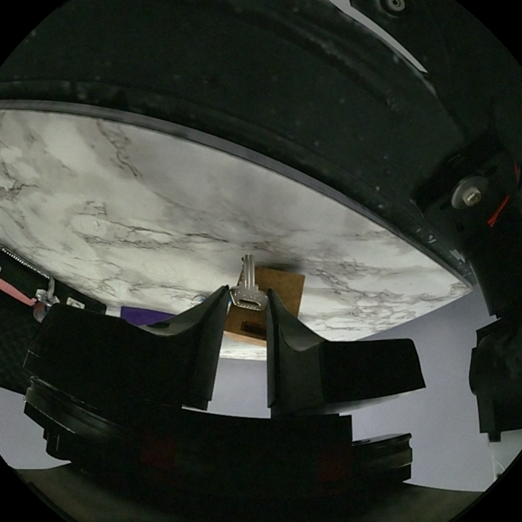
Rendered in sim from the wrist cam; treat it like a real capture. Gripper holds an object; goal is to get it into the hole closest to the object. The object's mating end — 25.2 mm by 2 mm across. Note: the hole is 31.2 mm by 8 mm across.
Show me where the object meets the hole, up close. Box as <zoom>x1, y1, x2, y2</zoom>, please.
<zoom>180, 220, 300, 340</zoom>
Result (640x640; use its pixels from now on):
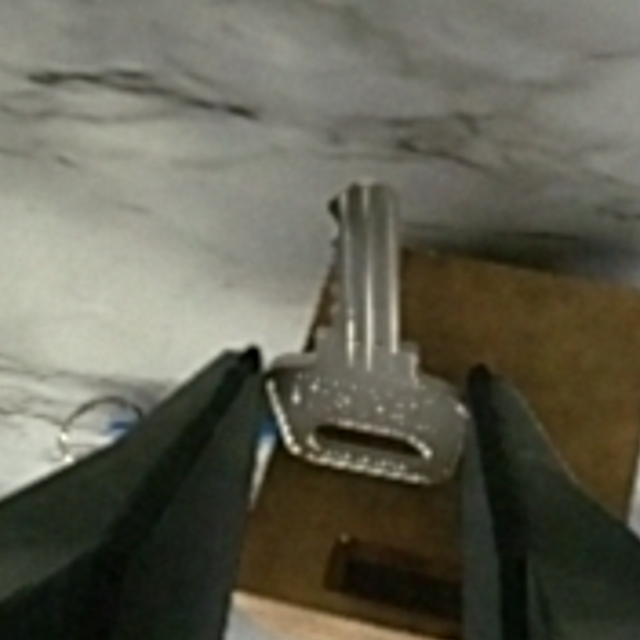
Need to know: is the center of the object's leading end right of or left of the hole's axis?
left
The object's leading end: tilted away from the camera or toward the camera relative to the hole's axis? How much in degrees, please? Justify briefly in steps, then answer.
If it were straight, the object would be seen about 21° from end-on
It's seen about 33° from end-on
Its tail end leans 33 - 21 = 12° away from the camera, so its leading end points toward the camera
Answer: 12 degrees toward
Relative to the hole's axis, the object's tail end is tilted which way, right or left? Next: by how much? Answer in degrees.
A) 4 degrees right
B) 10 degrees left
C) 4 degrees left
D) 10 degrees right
D
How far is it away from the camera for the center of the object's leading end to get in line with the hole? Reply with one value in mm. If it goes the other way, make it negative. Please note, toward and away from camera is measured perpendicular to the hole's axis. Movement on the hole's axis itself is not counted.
-16.9
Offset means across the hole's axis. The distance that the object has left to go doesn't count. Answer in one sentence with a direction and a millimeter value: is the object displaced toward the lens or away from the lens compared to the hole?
It is displaced 16.9 mm away from the lens.
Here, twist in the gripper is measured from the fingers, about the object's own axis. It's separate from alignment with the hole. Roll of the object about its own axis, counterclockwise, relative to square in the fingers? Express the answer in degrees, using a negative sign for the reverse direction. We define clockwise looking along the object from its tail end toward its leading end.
-9
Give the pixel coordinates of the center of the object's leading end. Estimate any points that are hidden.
(369, 466)
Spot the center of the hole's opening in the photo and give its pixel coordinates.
(440, 587)
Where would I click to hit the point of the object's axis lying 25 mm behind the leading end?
(366, 347)
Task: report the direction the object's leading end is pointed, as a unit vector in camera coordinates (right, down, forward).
[-0.03, 0.71, 0.70]
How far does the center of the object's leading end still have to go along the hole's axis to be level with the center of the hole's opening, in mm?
Unclear when looking along the axis: roughly 3 to 20 mm. A look from the side would settle it.
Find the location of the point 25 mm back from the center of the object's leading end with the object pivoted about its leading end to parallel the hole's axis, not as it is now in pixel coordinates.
(341, 391)
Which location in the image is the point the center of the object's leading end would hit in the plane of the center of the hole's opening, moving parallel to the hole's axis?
(375, 483)
